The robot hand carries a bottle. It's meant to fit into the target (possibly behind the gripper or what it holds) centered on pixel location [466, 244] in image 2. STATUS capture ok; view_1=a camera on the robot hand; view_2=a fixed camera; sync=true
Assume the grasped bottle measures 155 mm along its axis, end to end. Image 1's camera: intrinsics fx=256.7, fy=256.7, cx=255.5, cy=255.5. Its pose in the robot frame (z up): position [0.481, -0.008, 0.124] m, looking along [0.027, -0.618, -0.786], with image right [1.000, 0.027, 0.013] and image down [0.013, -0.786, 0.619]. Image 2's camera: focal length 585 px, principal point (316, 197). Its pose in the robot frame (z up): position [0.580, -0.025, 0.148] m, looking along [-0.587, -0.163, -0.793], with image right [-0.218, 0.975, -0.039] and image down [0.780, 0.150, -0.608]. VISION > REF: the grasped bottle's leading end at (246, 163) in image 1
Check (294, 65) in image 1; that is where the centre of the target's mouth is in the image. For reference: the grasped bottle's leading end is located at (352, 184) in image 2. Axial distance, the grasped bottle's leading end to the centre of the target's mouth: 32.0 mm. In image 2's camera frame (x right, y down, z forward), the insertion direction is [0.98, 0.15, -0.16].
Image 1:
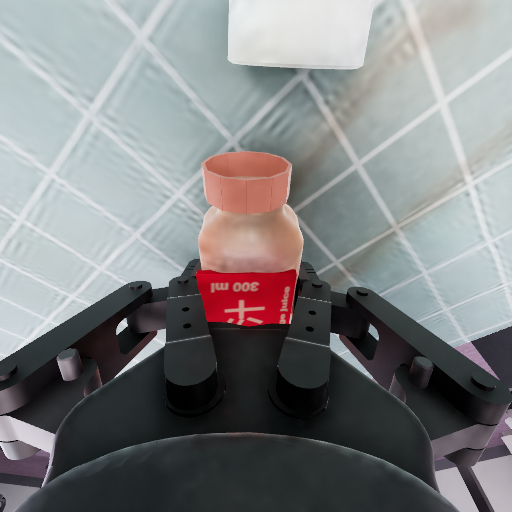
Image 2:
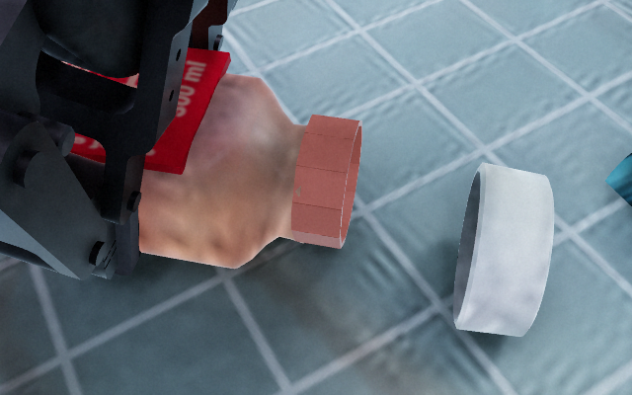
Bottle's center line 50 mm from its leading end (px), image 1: (246, 261)
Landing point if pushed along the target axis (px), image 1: (247, 63)
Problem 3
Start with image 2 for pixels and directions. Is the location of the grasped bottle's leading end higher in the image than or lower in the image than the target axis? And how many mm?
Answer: Higher, 11 mm
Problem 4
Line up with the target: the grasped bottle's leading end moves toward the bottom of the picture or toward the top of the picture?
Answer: Down
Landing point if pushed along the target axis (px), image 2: (469, 201)
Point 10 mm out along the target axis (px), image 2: (426, 238)
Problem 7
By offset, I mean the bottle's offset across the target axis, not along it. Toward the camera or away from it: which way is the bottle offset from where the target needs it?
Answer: Away
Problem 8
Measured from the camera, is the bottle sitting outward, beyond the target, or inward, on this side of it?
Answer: Outward
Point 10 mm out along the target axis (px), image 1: (290, 101)
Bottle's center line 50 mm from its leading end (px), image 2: (182, 158)
